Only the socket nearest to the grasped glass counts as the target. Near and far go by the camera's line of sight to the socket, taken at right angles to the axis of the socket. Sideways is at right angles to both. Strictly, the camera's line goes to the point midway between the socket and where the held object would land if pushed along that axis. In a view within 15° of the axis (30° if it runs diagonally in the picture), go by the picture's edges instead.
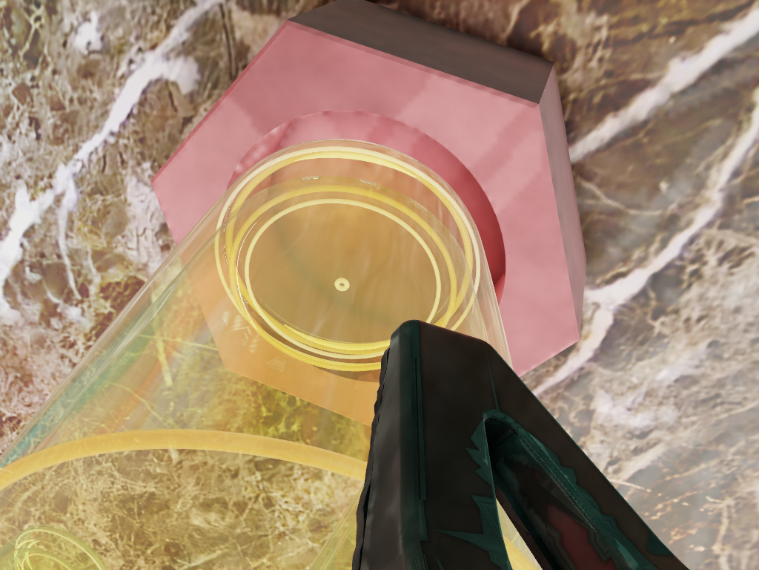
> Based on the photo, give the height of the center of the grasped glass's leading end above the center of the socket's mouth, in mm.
12.2 mm

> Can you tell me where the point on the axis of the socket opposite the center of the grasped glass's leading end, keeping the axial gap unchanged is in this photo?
(340, 280)

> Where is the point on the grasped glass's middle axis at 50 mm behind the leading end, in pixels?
(309, 419)

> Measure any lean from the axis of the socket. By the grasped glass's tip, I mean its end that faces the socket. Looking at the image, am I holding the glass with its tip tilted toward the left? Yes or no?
Yes

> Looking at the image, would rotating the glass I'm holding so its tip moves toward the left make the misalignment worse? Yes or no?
Yes

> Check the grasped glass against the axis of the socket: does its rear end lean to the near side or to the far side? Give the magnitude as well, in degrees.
far side, 2°

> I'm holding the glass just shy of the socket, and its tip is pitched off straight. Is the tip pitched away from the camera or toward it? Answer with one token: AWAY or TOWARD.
TOWARD

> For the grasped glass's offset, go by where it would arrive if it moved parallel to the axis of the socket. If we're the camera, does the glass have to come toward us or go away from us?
away from us

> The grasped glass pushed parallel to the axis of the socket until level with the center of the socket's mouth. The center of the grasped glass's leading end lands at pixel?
(363, 237)

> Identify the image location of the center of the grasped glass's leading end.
(348, 258)

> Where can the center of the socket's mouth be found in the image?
(356, 258)

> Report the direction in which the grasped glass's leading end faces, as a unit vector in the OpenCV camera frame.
[0.10, -0.60, 0.80]

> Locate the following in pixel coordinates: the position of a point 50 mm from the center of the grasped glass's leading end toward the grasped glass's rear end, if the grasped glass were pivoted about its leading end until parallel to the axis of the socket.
(258, 380)
